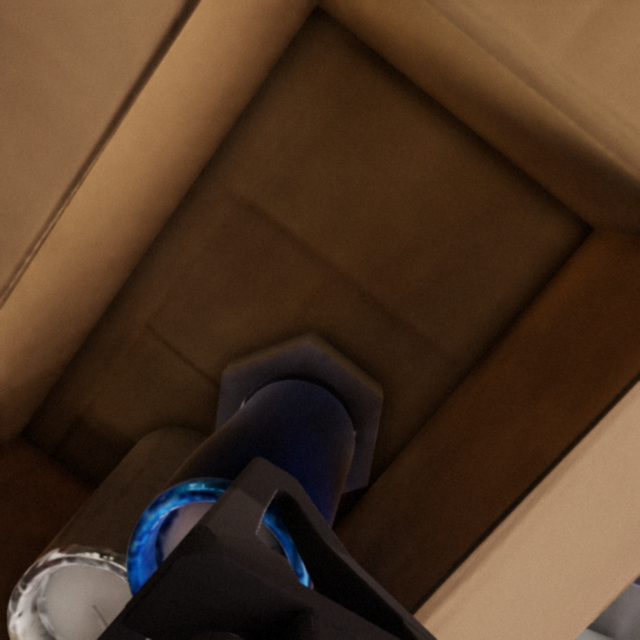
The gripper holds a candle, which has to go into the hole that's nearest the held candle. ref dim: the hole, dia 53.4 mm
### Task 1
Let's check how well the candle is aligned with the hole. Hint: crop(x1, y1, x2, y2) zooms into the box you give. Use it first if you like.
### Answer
crop(130, 320, 370, 560)
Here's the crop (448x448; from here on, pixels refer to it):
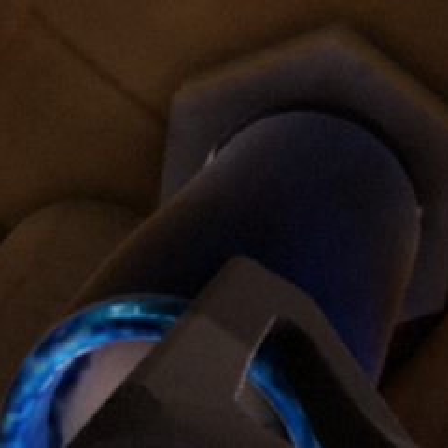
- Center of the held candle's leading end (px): (310, 216)
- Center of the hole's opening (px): (309, 205)
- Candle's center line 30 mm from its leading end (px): (281, 267)
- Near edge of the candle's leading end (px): (339, 115)
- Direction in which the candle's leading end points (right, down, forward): [0.16, -0.17, 0.97]
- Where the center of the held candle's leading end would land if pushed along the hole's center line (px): (314, 204)

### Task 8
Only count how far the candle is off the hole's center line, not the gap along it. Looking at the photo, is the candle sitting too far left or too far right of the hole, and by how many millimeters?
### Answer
Too far right, 1 mm

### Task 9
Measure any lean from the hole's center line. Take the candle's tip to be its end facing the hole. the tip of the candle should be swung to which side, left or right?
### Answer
left

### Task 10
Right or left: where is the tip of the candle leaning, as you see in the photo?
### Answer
right
